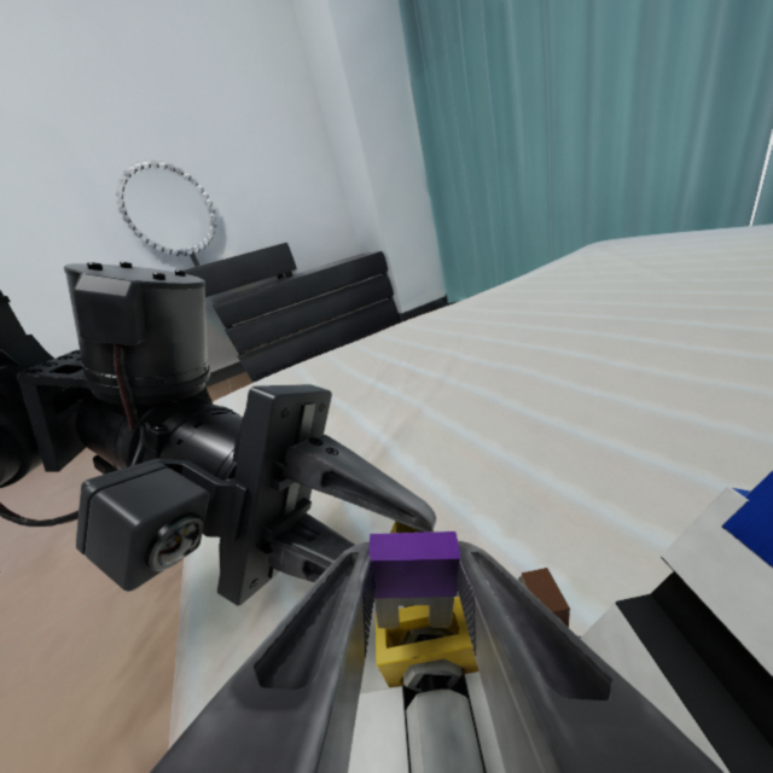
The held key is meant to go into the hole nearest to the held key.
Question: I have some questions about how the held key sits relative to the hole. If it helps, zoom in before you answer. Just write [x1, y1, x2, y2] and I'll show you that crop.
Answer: [320, 530, 490, 700]
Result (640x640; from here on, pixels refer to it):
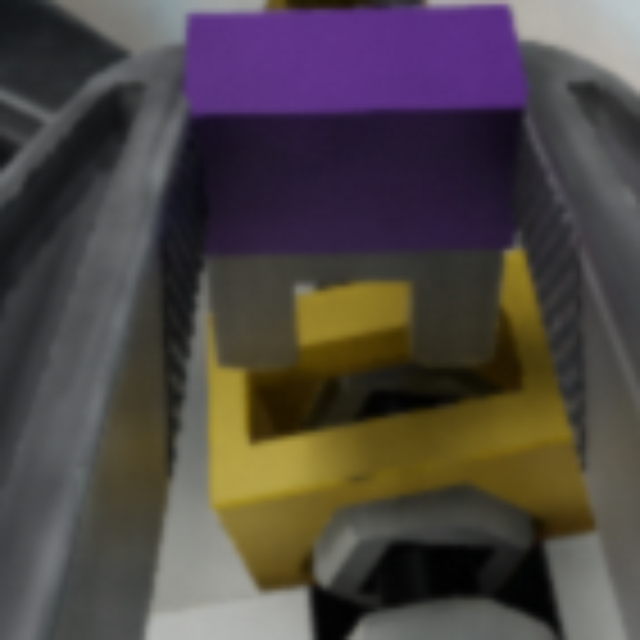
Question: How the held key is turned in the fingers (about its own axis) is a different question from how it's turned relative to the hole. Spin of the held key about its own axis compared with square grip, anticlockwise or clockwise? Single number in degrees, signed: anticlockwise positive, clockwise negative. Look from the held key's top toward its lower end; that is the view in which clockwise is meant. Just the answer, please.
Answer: 2
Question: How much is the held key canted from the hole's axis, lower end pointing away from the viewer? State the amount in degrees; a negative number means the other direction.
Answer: 5
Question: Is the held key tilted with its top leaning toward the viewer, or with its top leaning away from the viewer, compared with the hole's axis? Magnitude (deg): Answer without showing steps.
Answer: toward, 5°
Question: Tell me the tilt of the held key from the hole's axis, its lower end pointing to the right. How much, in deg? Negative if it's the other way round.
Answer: -10
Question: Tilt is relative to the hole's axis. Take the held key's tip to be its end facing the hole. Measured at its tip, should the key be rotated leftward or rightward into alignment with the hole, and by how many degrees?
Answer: Rightward, 10°
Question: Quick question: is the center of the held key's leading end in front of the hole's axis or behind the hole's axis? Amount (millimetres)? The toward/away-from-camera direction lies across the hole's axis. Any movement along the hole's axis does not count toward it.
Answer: behind, 1 mm
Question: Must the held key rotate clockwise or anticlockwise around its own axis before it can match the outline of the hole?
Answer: anticlockwise
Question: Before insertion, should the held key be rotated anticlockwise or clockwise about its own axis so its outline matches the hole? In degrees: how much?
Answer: anticlockwise, 3°
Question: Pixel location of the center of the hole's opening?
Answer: [379, 373]
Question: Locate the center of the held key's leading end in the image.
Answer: [353, 356]
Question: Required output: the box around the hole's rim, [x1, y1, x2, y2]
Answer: [245, 307, 524, 443]
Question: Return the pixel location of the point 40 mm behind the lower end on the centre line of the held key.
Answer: [352, 78]
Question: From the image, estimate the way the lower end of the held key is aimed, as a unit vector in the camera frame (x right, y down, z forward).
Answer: [0.04, 0.88, 0.47]
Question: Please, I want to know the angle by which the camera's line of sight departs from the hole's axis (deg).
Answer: 25°
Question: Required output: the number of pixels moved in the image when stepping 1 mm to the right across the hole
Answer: 11.4
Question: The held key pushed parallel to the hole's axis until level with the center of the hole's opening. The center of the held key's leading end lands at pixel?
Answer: [360, 374]
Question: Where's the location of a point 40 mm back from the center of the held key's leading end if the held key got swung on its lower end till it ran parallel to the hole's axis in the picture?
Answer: [242, 77]
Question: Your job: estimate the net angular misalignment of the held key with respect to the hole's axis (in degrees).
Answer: 12°
